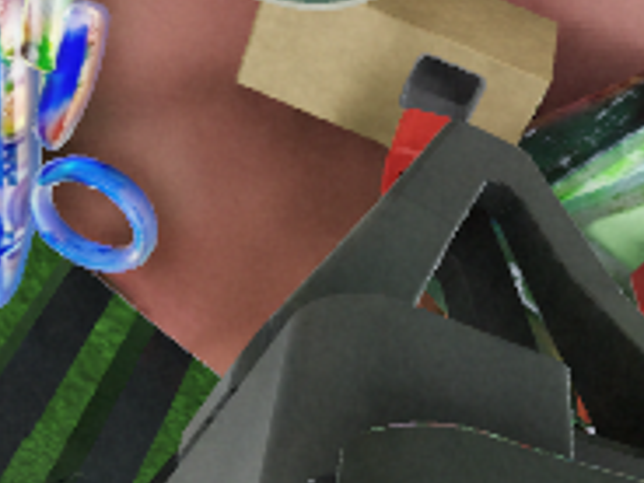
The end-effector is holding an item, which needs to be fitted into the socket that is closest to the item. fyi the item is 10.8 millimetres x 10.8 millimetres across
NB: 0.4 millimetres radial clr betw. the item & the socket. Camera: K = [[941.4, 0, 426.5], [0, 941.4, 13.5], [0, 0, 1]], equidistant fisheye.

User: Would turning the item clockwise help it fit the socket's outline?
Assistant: Yes.
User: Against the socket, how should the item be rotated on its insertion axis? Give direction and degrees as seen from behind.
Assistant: Clockwise 10°
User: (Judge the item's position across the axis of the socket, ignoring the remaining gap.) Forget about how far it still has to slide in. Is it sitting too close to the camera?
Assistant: No
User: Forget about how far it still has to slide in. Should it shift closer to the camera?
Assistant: Yes
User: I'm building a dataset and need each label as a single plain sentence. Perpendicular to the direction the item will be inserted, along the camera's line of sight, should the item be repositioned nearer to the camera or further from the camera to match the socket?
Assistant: It should be repositioned nearer to the camera.
